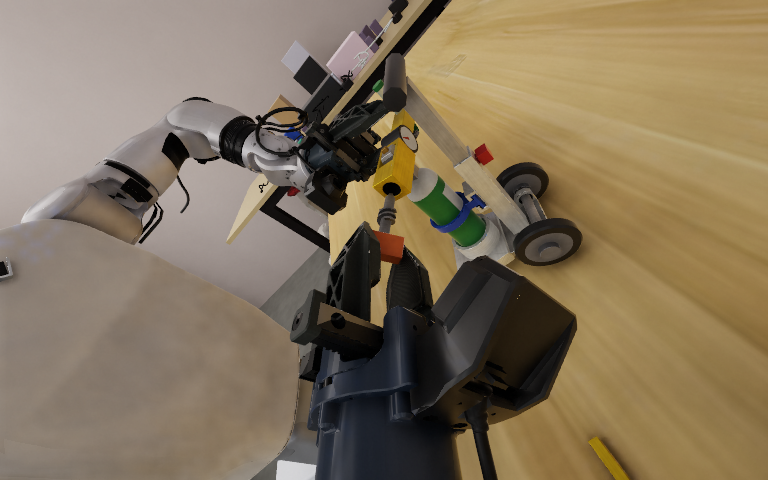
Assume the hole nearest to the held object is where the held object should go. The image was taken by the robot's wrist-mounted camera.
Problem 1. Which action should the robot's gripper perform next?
It's lined up and straight, so push it straight in.
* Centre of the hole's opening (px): [391, 189]
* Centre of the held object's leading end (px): [391, 194]
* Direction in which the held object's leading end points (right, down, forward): [0.15, -0.81, 0.57]
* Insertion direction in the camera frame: [0.14, -0.80, 0.58]
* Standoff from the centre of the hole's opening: 2.3 mm
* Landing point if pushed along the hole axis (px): [391, 191]
